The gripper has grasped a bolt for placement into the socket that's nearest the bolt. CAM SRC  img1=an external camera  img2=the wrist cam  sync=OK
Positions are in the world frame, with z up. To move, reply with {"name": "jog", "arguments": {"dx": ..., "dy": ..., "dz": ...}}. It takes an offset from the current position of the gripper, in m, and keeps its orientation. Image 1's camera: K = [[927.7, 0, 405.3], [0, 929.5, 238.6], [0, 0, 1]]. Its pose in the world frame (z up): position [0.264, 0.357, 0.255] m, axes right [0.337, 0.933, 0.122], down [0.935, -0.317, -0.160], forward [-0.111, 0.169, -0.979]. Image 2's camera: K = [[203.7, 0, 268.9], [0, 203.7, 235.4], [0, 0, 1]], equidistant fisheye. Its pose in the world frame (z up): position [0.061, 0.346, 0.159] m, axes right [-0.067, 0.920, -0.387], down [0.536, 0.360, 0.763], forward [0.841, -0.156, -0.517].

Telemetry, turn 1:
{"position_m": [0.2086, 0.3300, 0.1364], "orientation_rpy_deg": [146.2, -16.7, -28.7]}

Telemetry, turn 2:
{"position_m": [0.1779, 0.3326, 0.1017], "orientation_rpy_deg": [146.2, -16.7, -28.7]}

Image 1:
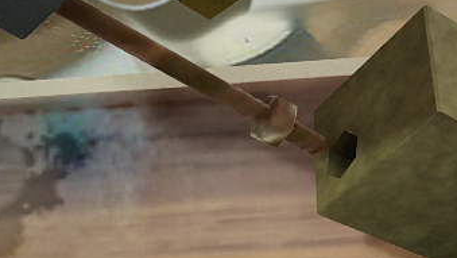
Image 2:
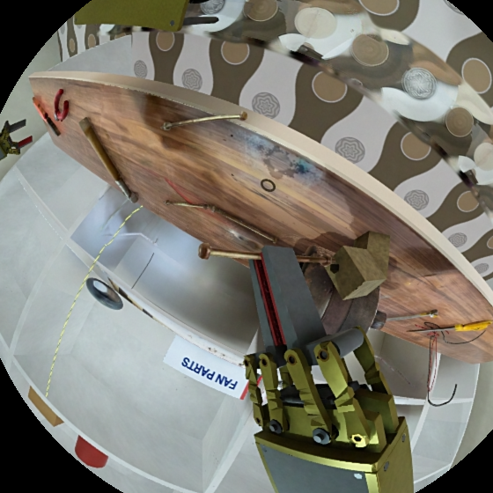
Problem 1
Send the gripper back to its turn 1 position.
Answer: {"name": "jog", "arguments": {"dx": 0.0307, "dy": -0.0026, "dz": 0.0347}}

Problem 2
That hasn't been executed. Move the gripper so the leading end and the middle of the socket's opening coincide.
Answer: {"name": "jog", "arguments": {"dx": 0.0037, "dy": 0.0034, "dz": 0.0041}}

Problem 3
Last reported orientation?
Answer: [146.2, -16.7, -28.7]
